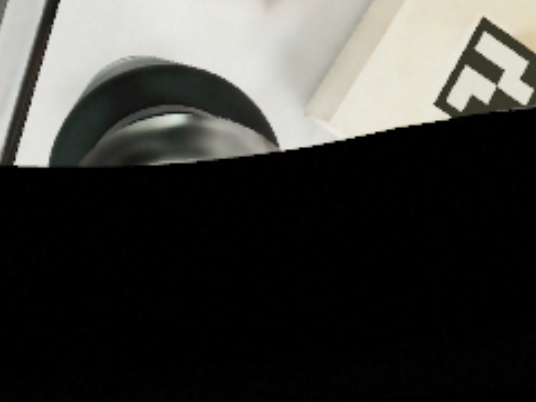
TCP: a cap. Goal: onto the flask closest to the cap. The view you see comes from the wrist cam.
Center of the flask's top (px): (176, 208)
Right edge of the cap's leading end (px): (308, 224)
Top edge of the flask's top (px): (176, 110)
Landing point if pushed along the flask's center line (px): (178, 208)
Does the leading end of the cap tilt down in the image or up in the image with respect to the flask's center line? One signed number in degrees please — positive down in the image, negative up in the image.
-21
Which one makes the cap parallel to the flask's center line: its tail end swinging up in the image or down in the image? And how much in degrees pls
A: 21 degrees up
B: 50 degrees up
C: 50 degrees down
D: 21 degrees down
A
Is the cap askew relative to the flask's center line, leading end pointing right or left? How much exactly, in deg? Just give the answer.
Right, 4 degrees
